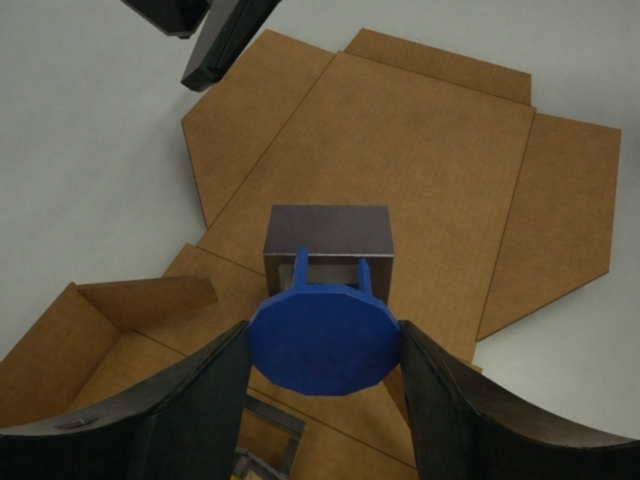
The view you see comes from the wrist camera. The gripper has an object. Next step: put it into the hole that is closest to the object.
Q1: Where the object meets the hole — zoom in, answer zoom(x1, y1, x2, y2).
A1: zoom(200, 150, 470, 420)
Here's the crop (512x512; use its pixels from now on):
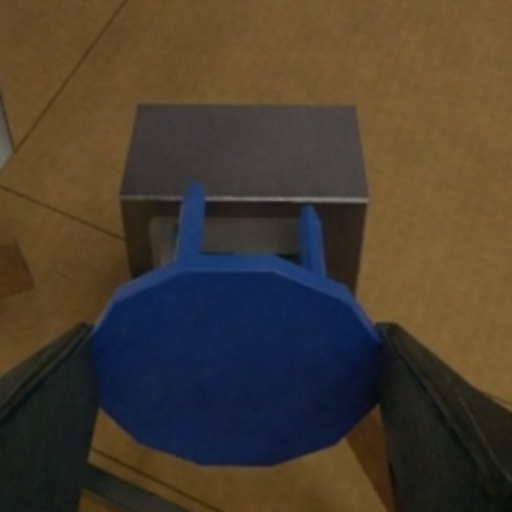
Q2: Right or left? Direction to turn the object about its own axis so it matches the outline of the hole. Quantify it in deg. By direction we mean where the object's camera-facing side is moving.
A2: Left, 14°
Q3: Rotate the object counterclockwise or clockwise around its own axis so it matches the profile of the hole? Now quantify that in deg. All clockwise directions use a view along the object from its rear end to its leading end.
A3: Counterclockwise, 14°
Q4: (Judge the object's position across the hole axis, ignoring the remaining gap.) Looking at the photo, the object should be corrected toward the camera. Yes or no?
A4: No
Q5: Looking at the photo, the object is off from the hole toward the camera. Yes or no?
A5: Yes
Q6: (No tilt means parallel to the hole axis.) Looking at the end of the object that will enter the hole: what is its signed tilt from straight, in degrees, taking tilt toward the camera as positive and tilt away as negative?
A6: -5°
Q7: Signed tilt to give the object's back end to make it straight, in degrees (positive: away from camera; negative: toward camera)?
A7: +5°
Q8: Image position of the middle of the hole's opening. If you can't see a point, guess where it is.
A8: (234, 275)
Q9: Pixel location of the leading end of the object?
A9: (238, 239)
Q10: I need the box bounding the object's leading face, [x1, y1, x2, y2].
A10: [165, 178, 315, 294]
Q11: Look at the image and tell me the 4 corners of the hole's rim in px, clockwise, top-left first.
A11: (157, 222), (310, 224), (303, 322), (167, 320)
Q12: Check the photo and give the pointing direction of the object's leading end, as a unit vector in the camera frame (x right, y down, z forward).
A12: [0.03, -0.58, 0.81]
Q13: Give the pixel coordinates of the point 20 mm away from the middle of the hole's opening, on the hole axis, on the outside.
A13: (231, 346)
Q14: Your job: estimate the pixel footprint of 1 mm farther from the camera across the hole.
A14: 2.9
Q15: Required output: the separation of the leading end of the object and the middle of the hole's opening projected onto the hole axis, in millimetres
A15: 2.6 mm
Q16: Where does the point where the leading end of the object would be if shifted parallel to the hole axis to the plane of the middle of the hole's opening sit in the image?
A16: (238, 231)
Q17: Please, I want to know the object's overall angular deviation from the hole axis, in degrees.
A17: 5°
